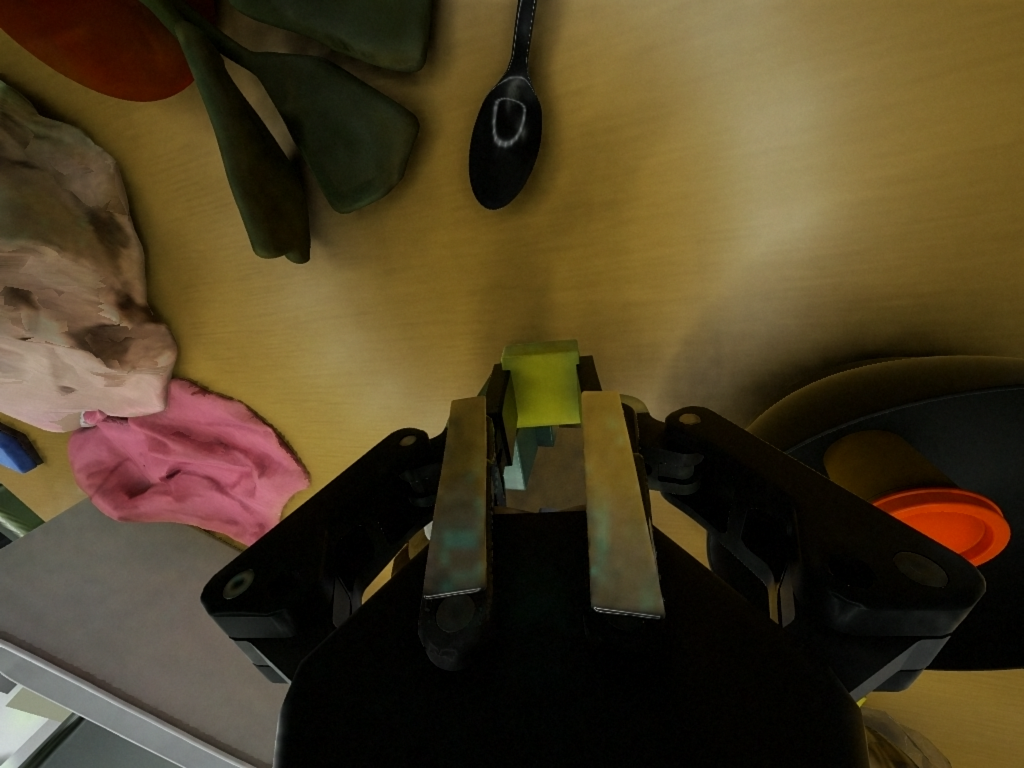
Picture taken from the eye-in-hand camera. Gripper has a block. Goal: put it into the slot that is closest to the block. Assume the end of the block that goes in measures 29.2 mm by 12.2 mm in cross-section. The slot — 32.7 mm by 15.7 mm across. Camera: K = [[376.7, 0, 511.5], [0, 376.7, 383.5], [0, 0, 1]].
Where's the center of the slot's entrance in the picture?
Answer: [568, 522]

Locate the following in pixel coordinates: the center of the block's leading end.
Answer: [547, 418]

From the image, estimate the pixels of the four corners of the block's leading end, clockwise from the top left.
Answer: [515, 413], [581, 408], [582, 425], [513, 429]

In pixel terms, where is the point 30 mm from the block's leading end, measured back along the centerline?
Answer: [540, 354]

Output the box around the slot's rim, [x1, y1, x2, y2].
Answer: [532, 506, 604, 540]

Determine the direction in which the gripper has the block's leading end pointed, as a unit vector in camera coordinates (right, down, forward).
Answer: [0.14, 0.87, 0.48]

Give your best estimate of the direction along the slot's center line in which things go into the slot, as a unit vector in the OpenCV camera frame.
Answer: [0.16, 0.86, 0.48]

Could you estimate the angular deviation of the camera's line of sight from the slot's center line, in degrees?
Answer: 40°

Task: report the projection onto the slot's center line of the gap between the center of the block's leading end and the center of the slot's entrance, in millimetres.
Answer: 61 mm

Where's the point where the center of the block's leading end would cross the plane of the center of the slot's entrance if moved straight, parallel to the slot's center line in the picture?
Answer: [561, 518]

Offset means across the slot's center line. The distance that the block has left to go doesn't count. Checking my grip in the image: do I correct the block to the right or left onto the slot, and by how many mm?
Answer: Right, 3 mm

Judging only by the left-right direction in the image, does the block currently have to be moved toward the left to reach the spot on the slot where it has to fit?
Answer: No

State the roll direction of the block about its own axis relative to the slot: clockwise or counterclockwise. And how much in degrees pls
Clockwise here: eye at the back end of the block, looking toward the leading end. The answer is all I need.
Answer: counterclockwise, 11°

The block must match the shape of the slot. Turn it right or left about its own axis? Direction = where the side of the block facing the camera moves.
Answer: left

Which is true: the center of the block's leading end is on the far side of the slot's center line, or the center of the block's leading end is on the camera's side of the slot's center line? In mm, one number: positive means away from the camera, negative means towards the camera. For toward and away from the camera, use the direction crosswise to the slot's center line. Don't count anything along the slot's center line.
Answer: 3
